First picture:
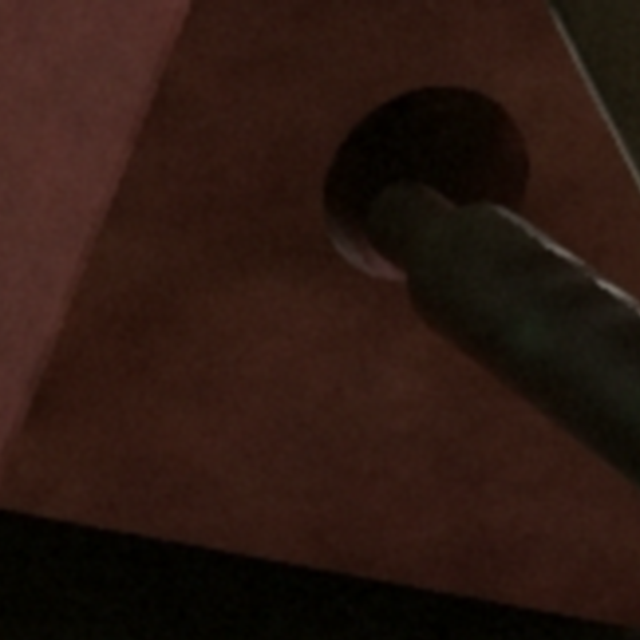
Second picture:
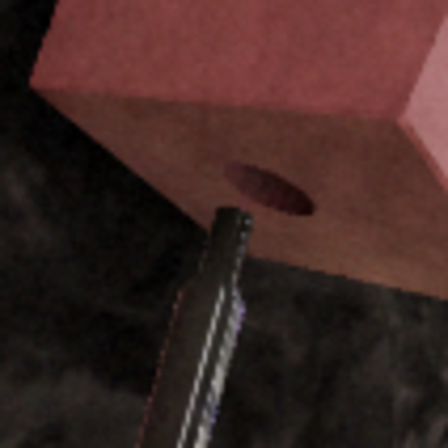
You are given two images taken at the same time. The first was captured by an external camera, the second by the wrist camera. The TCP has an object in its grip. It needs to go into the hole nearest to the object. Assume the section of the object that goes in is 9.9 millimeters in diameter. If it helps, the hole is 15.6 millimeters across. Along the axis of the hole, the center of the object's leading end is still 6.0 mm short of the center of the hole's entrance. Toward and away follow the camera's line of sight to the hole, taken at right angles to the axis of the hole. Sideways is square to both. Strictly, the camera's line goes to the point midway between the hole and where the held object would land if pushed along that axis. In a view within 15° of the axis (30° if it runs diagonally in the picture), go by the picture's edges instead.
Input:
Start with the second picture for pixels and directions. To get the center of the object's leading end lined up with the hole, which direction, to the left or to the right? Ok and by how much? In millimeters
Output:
3.0 mm right
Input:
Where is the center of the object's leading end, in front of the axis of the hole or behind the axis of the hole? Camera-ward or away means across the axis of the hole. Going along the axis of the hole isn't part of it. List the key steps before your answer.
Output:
The second picture: leading end at (234, 216), hole at (267, 190)
The first picture: leading end at (404, 221), hole at (426, 184)
Let g be the gap along the axis, d the offset away from the second picture's camera, and s the offset to the right in the second picture
s ≈ -3.0 mm
In the second picture it looks 5.1 mm out along the axis: 0.96 g + 0.29 d = 5.1
In the first picture it looks 1.2 mm out along the axis: 0.57 g + 0.82 d + 0.09 s = 1.2
Solving: g = 6.0 mm, d = -2.4 mm
Final answer: in front
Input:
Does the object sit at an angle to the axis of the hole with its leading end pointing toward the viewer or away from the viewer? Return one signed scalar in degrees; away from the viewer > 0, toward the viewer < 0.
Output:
10
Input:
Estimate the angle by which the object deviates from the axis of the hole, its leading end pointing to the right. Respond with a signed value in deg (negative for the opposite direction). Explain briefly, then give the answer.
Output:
Leading end at (234, 216)
30 mm back along its center line: (181, 410)
If it were straight, that would be at (157, 406)
The difference has a component of 24.2 px to the right
At about 6.66 px/mm, that's 24.2 / 6.66 = 3.6 mm
Its tail end leans asin(3.6 / 30) = 7° that way, so its leading end points to the left
Final answer: -7
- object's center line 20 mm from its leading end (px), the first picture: (511, 300)
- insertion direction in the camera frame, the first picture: [-0.35, -0.51, 0.79]
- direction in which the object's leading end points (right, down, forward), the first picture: [-0.38, -0.32, 0.87]
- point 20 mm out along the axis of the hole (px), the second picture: (215, 316)
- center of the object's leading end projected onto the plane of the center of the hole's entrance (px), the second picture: (251, 176)
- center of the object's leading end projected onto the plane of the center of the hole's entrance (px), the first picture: (376, 182)
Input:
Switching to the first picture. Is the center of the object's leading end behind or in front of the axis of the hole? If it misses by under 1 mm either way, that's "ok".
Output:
in front
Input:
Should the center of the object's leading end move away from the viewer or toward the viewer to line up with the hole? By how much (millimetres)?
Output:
2.6 mm away
